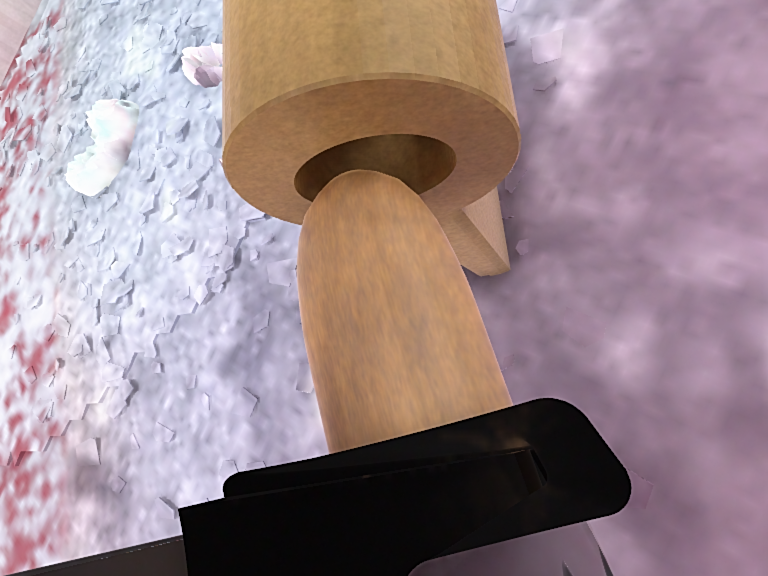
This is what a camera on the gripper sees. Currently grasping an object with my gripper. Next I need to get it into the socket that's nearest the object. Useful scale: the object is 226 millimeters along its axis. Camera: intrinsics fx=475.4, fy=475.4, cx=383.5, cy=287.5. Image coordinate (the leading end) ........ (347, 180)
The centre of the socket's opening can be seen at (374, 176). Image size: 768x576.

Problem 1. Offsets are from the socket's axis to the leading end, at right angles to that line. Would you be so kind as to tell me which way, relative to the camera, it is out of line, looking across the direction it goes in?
Toward the camera

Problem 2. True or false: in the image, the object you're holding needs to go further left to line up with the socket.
False

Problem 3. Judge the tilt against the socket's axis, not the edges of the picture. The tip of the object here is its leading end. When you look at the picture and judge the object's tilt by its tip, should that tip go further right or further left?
The tip should go further right.

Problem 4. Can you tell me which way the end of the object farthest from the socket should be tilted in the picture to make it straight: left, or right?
Left
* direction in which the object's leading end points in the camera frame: [-0.27, -0.90, 0.34]
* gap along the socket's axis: 1 mm
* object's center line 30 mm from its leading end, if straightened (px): (358, 341)
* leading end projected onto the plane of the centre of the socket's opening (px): (346, 174)
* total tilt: 12°
